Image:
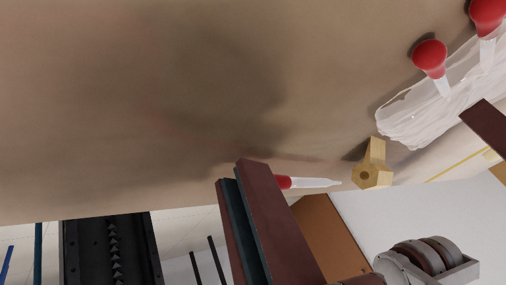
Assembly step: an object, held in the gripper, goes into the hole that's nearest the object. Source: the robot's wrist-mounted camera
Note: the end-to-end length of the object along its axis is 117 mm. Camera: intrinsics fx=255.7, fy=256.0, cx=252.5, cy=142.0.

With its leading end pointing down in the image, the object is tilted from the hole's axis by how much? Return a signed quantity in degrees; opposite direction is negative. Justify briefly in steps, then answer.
Leading end at [340, 182]
50 mm back along its center line: [309, 182]
If it were straight, that would be at [309, 182]
The difference has a component of 0.1 px up in the image
At about 1.42 px/mm, that's 0.1 / 1.42 = 0.1 mm
Its tail end leans asin(0.1 / 50) = 0° that way
Answer: 0

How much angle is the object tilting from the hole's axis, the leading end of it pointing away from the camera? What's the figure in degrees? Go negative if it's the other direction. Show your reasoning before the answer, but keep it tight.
Leading end at [340, 182]
50 mm back along its center line: [309, 182]
If it were straight, that would be at [309, 182]
The difference has a component of 0.1 px farther from the camera
At about 1.24 px/mm, that's 0.1 / 1.24 = 0.1 mm
Its tail end leans asin(0.1 / 50) = 0° that way
Answer: 0

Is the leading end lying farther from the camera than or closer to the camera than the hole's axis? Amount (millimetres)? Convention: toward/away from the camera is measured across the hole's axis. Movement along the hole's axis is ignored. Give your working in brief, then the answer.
Leading end at [340, 182], hole at [364, 175]
Gap along the axis ≈ 10.3 mm
Pushed straight in, it lands at [345, 182]
Its miss has a component of 19.2 px farther from the camera
Scale that way ≈ 1.16 px/mm
Offset = 19.2 / 1.16 = 16.6 mm
Answer: farther, 16.6 mm
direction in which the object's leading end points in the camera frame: [0.68, 0.12, 0.72]
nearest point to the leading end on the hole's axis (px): [359, 175]
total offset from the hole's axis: 17.8 mm
